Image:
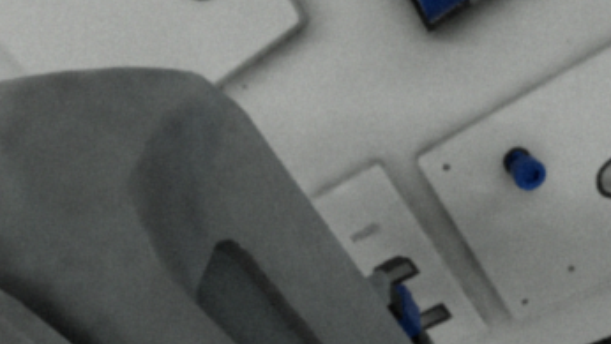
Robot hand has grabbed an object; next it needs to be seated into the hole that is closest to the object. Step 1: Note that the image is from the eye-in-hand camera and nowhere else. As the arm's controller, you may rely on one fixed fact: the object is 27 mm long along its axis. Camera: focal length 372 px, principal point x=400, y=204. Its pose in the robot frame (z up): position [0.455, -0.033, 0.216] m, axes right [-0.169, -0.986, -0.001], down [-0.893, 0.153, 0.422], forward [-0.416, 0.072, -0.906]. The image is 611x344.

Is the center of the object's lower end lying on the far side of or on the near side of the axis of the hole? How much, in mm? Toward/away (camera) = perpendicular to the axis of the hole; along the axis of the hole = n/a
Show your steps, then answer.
Leading end at x=391, y=296, hole at x=393, y=272
Gap along the axis ≈ 25.1 mm
Pushed straight in, it lands at x=392, y=265
Its miss has a component of 6.8 px to the near side
Scale that way ≈ 1.6 px/mm
Offset = 6.8 / 1.6 = 4.2 mm
=> 4.2 mm to the near side
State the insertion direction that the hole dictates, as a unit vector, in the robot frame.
[0.00, 0.00, -1.00]
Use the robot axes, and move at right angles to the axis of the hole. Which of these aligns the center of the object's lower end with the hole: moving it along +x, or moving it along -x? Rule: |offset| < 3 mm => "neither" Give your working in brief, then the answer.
Move right ≈ 0.5 mm, along [-0.20, -0.98, 0.00]
Move to the far side ≈ 4.3 mm, along [-0.98, 0.20, 0.00]
x: 0.5 × -0.2 + 4.3 × -0.98 = -4.3 mm
=> -x
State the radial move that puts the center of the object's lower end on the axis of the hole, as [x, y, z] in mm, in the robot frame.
[-4.3, 0.4, 0.0]
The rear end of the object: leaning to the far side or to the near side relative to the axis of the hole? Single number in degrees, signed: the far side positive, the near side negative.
-7
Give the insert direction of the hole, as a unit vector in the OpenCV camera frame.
[0.00, -0.42, 0.91]
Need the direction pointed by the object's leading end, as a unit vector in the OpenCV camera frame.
[0.01, -0.30, 0.95]
